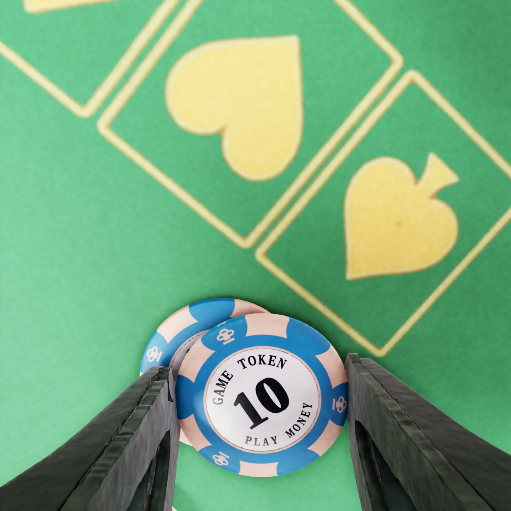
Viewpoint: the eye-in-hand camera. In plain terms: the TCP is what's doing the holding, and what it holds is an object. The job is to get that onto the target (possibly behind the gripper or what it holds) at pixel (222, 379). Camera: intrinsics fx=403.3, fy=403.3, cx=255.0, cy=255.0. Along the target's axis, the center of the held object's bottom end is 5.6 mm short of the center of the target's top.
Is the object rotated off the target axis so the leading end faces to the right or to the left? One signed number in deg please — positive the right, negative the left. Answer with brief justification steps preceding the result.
Leading end at (262, 393)
10 mm back along its center line: (263, 418)
If it were straight, that would be at (266, 419)
The difference has a component of 3.2 px to the left
At about 4.8 px/mm, that's 3.2 / 4.8 = 0.7 mm
Its tail end leans asin(0.7 / 10) = 4° that way, so its leading end points to the right
So: 4
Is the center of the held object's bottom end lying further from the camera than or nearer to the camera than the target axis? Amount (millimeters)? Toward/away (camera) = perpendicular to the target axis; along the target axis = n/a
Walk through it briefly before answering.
Leading end at (262, 393), target at (222, 379)
Gap along the axis ≈ 5.6 mm
Pushed straight on, it lands at (260, 381)
Its miss has a component of 5.3 px further from the camera
Scale that way ≈ 3.75 px/mm
Offset = 5.3 / 3.75 = 1.4 mm
So: Further, 1.4 mm
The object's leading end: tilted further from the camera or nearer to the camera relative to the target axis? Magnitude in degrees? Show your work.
If it were straight, the object would be seen about 31° from end-on
It's seen about 30° from end-on
Its tail end leans 31 - 30 = 1° nearer to the camera, so its leading end points further from the camera
So: Further, 1°
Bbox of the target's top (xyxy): [139, 301, 301, 452]
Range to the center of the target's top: 10.3 cm
